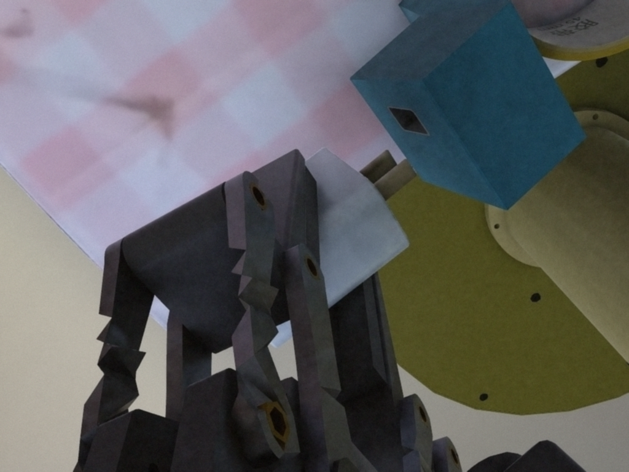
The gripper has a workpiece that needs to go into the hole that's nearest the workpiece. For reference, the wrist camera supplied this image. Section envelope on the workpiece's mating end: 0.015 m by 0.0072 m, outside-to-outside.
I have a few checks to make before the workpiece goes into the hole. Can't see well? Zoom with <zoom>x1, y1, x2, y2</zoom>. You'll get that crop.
<zoom>290, 60, 530, 300</zoom>
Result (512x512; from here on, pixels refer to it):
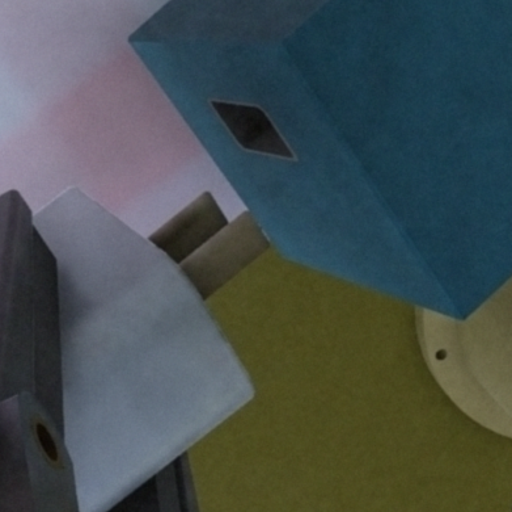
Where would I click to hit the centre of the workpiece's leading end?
[240, 216]
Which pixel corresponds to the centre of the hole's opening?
[251, 128]
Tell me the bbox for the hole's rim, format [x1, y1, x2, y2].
[209, 100, 295, 158]
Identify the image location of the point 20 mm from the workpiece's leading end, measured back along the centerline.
[131, 298]
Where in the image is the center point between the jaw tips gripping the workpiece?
[38, 362]
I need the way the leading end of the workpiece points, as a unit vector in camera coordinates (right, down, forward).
[0.80, -0.60, 0.04]
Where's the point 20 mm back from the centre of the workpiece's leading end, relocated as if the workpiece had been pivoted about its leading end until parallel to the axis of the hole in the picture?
[139, 307]
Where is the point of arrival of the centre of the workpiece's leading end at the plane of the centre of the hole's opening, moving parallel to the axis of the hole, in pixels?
[289, 171]
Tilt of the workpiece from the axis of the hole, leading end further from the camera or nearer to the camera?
nearer
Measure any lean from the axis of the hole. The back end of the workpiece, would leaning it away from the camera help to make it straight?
No
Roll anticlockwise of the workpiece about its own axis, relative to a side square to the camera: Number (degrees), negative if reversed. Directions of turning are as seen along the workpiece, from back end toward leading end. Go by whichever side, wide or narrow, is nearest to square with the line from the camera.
-27
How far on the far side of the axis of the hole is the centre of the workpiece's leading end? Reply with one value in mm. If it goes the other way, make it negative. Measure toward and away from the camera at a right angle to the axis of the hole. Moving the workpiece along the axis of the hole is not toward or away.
-0.1
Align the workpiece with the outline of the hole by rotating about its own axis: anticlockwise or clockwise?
anticlockwise
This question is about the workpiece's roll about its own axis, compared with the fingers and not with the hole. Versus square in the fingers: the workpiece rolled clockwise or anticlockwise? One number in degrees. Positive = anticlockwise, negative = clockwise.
3
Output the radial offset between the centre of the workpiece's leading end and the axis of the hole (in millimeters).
8.4
